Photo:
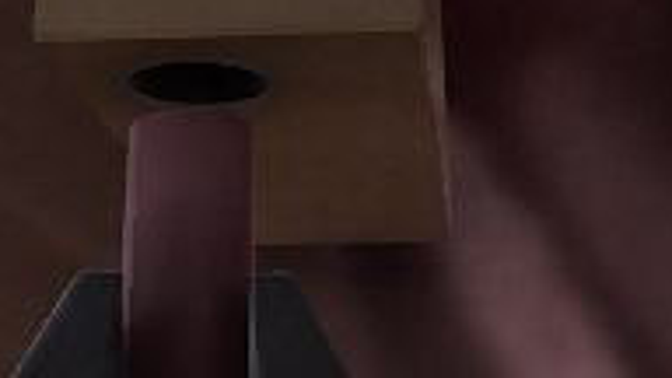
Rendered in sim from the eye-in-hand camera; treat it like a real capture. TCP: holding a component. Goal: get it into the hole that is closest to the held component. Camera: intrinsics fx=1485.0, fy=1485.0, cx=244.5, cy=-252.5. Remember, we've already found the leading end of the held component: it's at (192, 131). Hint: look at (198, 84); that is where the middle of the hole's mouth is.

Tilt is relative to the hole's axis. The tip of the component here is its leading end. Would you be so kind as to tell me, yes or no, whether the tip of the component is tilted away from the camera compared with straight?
Yes

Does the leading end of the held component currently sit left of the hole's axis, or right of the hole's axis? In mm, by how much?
Left, 0.4 mm
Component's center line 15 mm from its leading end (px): (186, 326)
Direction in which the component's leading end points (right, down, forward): [0.01, -0.81, 0.58]
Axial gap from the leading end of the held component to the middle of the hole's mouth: 4.3 mm
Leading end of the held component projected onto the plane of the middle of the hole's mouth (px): (194, 78)
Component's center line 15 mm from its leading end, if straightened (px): (184, 330)
